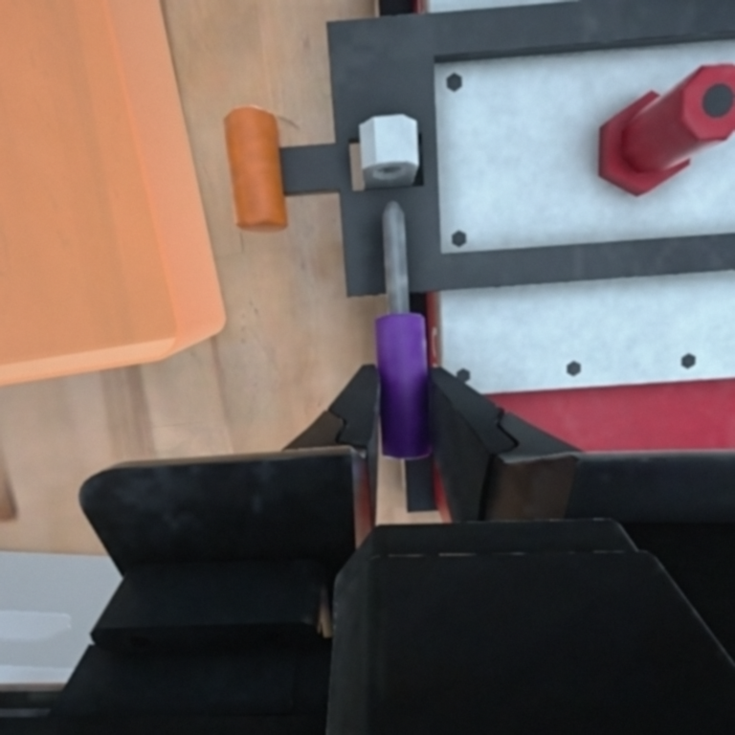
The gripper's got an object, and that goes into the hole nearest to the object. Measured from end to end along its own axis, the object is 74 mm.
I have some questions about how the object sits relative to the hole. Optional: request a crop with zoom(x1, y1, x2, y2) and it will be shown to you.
zoom(290, 140, 510, 360)
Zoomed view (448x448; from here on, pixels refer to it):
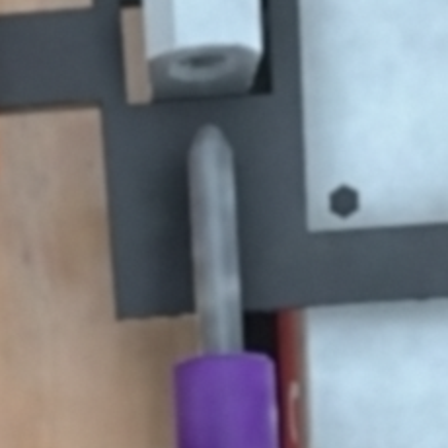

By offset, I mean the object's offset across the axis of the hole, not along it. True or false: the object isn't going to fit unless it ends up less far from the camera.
False

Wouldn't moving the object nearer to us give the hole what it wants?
No

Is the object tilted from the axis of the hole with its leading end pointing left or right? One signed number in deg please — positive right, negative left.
0.1

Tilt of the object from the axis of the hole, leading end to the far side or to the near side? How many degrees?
11.8° to the far side

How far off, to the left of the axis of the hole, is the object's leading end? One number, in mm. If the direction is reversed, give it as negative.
-0.3
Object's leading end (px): [208, 128]
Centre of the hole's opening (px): [202, 67]
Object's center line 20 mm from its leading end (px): [215, 264]

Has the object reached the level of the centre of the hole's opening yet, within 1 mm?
No
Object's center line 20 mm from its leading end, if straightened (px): [216, 269]
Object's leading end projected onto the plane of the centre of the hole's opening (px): [205, 63]
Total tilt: 11.8°
